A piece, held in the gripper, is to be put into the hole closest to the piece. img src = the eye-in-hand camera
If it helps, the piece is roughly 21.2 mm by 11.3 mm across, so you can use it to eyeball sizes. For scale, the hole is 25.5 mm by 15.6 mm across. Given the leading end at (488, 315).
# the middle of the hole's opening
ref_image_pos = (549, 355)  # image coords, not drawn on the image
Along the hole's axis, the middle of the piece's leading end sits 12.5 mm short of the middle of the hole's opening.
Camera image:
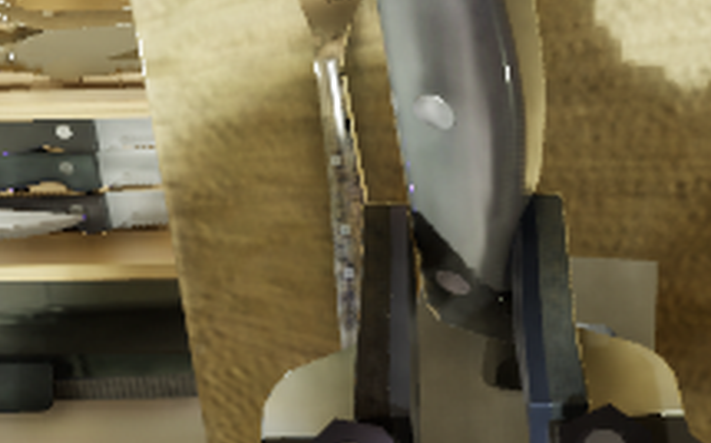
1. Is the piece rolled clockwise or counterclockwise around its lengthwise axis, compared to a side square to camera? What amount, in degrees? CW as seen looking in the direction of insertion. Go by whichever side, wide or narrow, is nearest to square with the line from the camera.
clockwise, 25°
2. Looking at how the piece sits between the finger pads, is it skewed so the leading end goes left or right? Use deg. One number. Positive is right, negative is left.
2
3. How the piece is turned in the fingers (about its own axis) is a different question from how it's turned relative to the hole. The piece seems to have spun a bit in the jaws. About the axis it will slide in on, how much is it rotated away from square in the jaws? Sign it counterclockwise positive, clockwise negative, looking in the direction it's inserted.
-25°
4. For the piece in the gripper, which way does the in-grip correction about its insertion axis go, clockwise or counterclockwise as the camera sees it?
counterclockwise
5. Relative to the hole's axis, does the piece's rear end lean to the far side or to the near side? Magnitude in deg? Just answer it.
0°
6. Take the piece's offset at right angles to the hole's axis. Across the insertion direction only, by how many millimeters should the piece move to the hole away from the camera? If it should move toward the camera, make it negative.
-3.5 mm
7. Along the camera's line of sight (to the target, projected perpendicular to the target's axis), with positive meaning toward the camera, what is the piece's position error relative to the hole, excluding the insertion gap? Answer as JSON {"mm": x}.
{"mm": -3.5}
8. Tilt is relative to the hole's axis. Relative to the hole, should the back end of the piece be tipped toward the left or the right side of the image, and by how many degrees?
Toward the left side, 4 degrees
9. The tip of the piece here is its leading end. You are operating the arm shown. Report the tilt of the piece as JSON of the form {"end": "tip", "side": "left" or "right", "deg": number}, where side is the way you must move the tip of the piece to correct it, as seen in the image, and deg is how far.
{"end": "tip", "side": "right", "deg": 4}
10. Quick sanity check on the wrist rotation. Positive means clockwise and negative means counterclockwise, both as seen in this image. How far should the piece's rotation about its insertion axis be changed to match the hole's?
-12°
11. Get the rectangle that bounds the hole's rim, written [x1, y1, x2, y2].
[478, 316, 618, 398]
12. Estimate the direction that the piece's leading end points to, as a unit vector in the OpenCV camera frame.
[0.00, 0.64, 0.77]
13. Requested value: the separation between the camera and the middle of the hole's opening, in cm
16.6 cm
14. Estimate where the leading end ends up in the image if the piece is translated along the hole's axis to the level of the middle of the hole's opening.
(495, 348)
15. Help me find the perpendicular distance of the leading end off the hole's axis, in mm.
10.7 mm
